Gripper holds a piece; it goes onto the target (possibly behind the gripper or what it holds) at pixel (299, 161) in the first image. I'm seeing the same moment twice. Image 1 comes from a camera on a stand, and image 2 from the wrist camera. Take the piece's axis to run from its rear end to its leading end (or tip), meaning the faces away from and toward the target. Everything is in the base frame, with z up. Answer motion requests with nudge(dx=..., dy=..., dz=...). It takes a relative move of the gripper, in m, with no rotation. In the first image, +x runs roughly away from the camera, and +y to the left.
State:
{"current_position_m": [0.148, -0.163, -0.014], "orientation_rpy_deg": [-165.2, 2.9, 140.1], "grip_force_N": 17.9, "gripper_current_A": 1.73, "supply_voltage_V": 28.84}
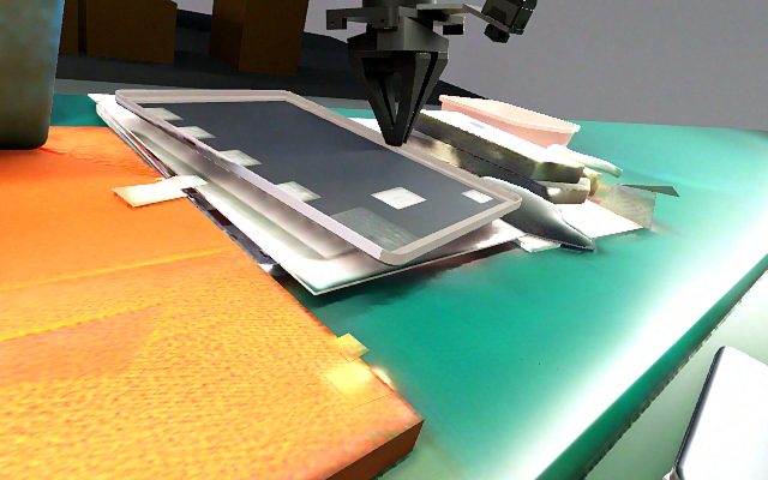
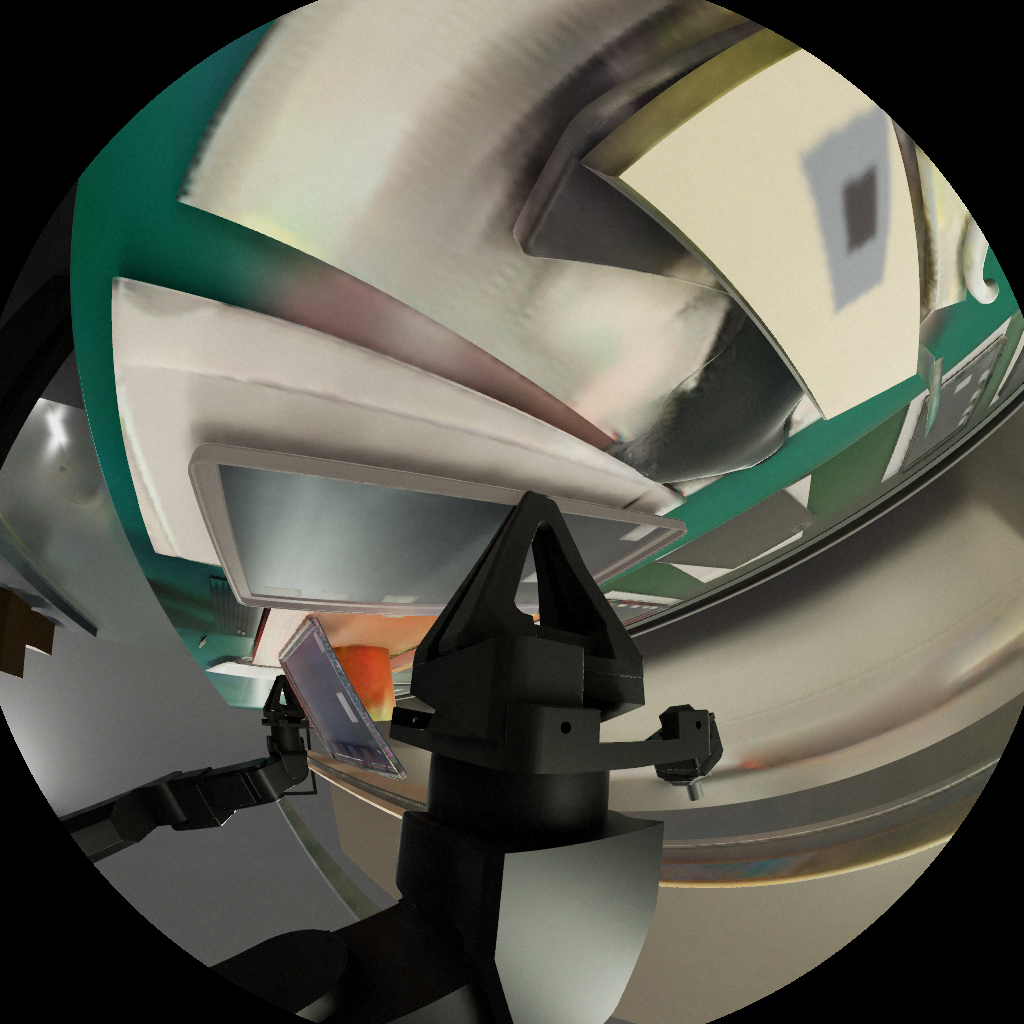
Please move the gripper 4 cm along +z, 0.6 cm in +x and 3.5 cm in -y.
nudge(dx=0.006, dy=-0.035, dz=0.040)
